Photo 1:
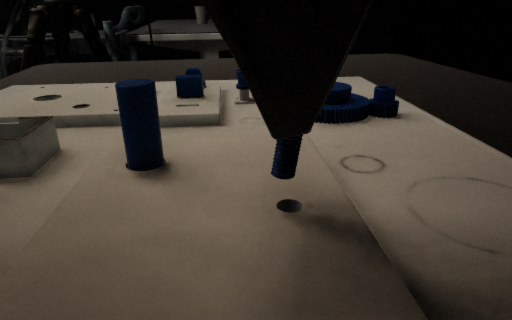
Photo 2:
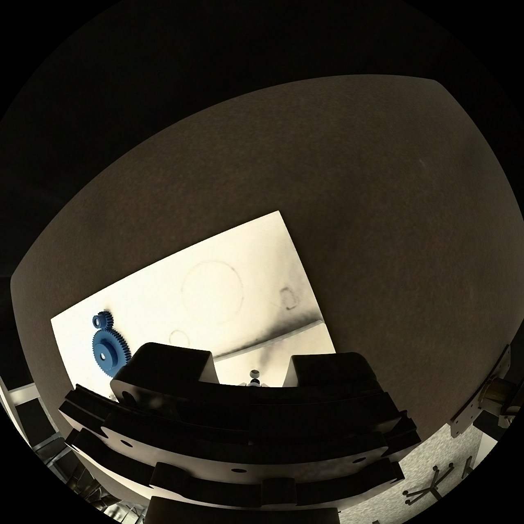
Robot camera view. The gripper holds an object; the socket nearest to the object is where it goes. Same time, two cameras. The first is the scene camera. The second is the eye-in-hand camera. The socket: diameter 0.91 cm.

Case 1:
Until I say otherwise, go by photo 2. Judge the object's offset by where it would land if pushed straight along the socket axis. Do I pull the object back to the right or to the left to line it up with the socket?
left
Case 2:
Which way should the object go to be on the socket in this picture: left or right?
left
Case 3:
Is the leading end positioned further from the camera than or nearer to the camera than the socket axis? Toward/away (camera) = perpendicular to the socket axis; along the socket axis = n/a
Further
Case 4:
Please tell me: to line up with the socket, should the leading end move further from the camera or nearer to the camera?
Nearer
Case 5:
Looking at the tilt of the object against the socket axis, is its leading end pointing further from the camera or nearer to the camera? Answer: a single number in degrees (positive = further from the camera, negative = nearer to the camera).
9
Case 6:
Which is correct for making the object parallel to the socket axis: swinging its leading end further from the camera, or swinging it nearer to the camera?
Nearer
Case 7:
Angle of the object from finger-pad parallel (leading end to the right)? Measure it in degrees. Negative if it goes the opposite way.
3
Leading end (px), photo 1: (282, 174)
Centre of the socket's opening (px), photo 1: (289, 205)
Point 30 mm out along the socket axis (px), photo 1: (292, 124)
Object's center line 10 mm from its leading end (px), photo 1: (287, 147)
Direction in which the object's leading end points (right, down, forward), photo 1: [-0.13, 0.89, 0.44]
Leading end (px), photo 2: (255, 382)
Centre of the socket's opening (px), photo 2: (254, 374)
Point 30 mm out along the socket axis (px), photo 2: (251, 389)
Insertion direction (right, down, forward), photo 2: [0.04, 0.11, 0.99]
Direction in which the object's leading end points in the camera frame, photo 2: [0.03, 0.26, 0.97]
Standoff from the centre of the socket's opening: 13 mm
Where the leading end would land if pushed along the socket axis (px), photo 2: (256, 376)
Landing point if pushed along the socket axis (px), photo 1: (282, 206)
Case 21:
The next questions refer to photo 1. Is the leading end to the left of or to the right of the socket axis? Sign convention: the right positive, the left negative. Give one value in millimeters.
-3
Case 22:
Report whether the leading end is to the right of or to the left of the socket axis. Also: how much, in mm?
3 mm left
